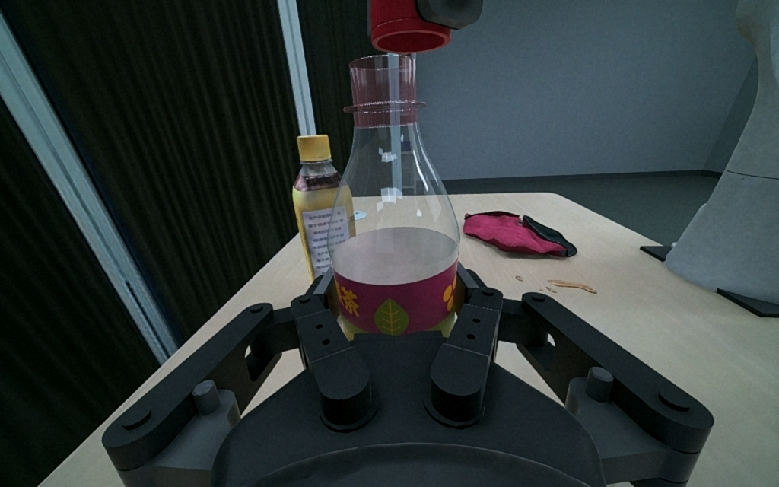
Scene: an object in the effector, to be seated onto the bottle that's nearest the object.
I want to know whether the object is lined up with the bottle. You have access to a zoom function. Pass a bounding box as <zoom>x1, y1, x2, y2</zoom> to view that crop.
<zoom>330, 0, 530, 200</zoom>
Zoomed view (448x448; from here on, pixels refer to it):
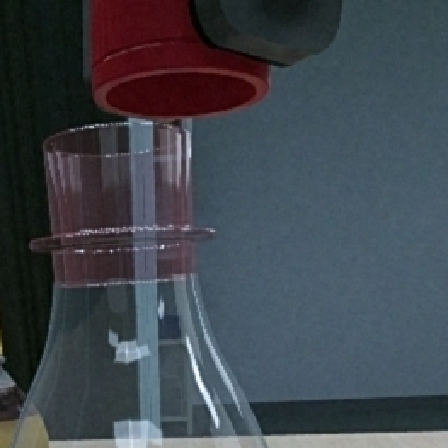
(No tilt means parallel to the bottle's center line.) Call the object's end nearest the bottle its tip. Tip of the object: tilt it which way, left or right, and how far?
2° to the right
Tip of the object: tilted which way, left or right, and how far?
2° to the left
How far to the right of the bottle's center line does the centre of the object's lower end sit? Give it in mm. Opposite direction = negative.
11
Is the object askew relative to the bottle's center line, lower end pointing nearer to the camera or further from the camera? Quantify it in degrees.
0°
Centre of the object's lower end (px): [179, 97]
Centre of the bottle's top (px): [117, 139]
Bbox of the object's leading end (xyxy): [92, 67, 269, 119]
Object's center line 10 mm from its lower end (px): [181, 19]
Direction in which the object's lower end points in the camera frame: [0.02, 0.91, 0.42]
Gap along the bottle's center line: 6 mm
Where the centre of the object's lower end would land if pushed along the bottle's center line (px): [180, 141]
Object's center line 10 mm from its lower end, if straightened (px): [179, 19]
